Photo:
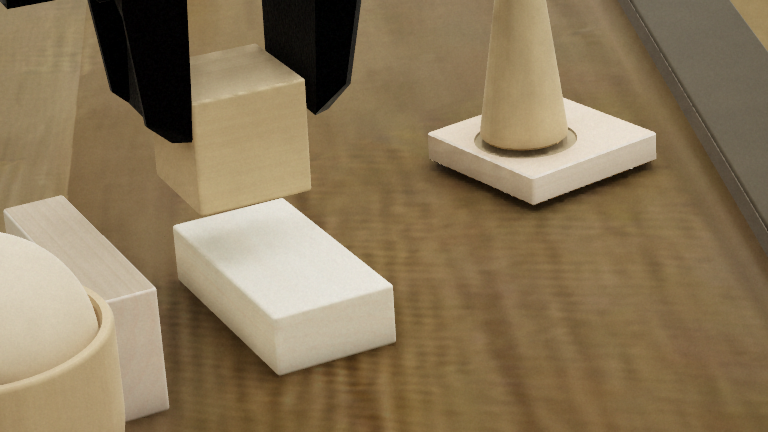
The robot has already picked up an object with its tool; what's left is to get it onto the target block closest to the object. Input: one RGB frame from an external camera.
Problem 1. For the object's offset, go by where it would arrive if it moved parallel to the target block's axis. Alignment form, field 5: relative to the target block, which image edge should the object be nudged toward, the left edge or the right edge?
Right edge
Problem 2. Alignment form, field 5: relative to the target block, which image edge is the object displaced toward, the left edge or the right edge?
Left edge
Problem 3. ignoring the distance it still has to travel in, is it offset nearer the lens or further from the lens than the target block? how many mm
further from the lens, 8 mm
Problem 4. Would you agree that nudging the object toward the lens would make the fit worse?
No
